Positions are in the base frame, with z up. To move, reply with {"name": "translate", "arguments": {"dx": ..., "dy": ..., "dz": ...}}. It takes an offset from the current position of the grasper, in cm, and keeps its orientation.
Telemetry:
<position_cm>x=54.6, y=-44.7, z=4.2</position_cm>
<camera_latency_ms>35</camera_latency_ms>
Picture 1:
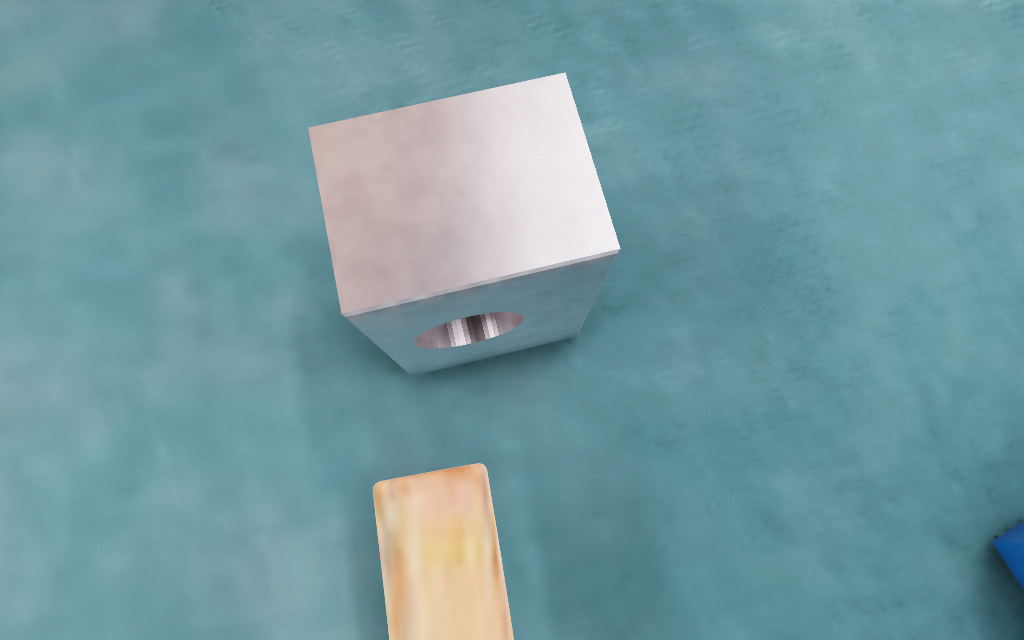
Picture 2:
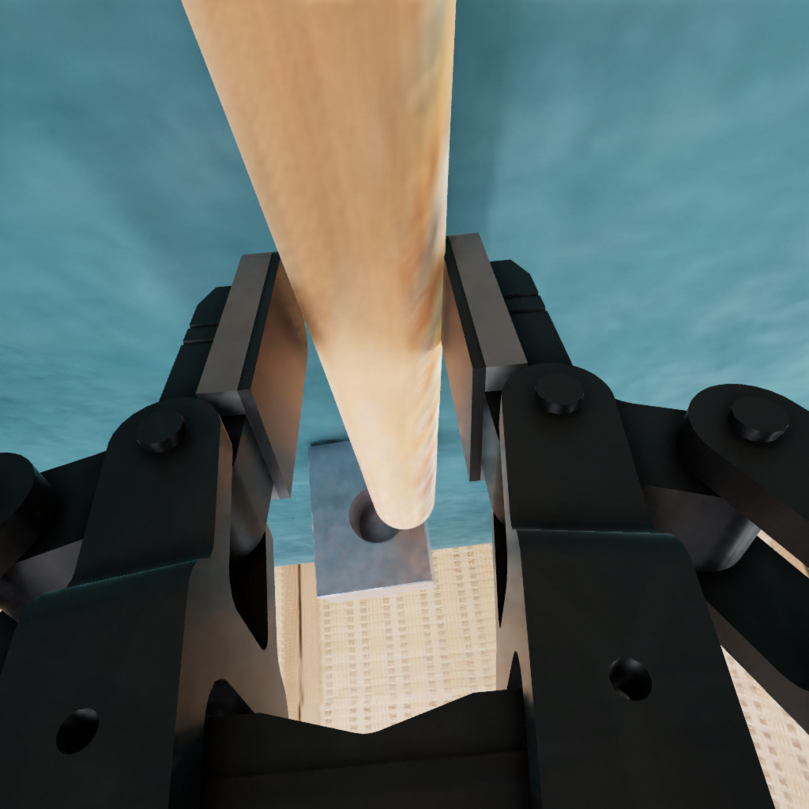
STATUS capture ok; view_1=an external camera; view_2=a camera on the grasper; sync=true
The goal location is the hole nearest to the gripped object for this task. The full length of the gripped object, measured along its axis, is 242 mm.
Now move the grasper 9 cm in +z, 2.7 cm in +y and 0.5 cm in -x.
{"name": "translate", "arguments": {"dx": -0.5, "dy": 2.7, "dz": 9.0}}
